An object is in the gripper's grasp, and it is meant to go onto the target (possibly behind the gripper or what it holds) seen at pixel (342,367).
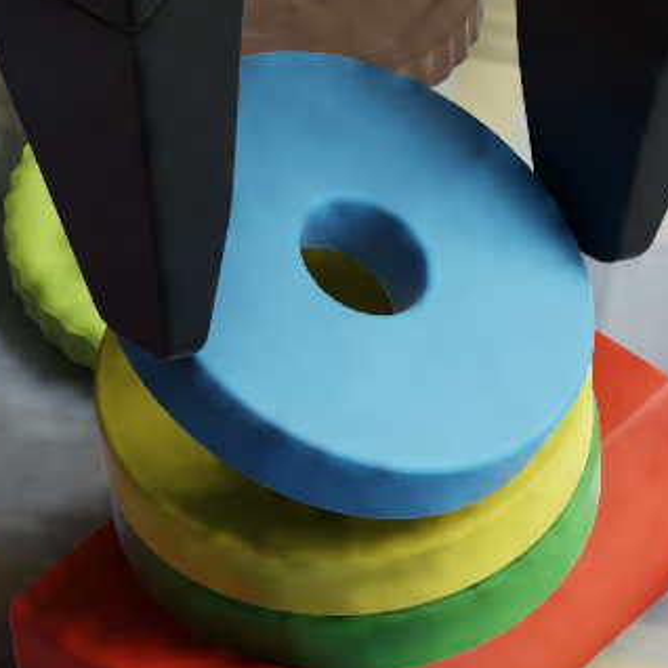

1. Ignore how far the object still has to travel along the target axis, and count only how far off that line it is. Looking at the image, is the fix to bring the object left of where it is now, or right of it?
The fix is to bring it right.

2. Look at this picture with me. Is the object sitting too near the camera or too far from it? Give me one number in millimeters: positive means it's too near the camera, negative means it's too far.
+2 mm

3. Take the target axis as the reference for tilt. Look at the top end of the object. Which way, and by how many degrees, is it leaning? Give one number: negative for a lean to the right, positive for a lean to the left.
-26°

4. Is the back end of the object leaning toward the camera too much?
Yes
